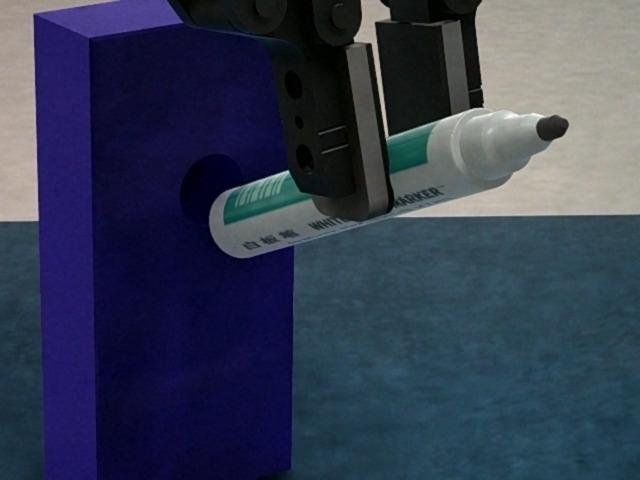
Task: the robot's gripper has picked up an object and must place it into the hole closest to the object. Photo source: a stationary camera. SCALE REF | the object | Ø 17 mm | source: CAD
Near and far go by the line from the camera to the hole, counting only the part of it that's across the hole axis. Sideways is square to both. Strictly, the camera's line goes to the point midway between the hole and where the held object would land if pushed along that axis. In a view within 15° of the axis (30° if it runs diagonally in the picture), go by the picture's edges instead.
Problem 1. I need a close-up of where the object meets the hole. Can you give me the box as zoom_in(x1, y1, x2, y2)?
zoom_in(110, 110, 350, 350)
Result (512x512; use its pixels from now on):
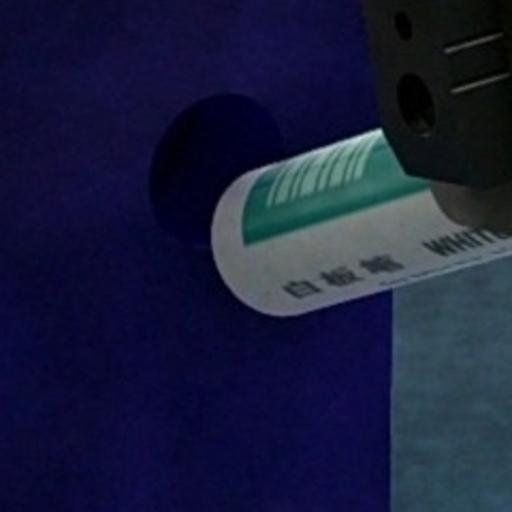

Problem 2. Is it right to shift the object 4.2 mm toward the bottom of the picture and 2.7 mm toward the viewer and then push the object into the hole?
No. That move goes the wrong way. Tilt the object's back end 20° toward the bottom of the picture and 16° away from the viewer, pivoting on its leading end. Move the object 4.2 mm toward the top of the picture and 2.7 mm toward the viewer. Then push it straight in.

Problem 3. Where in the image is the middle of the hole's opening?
[217, 171]

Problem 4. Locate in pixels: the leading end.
[276, 242]

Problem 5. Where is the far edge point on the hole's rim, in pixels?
[274, 200]

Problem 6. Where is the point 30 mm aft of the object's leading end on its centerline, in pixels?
[410, 200]

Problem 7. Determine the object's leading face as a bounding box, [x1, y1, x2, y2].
[209, 167, 341, 316]

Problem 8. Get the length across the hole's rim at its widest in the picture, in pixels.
162 px

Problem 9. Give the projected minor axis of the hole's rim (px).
128 px

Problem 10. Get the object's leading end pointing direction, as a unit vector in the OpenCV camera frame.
[-0.51, 0.14, 0.85]

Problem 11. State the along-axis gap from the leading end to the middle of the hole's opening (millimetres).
12.1 mm

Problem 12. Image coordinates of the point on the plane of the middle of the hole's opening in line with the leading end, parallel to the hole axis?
[217, 212]

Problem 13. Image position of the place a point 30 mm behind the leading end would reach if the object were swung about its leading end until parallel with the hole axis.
[430, 319]

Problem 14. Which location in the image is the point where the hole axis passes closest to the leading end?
[275, 200]
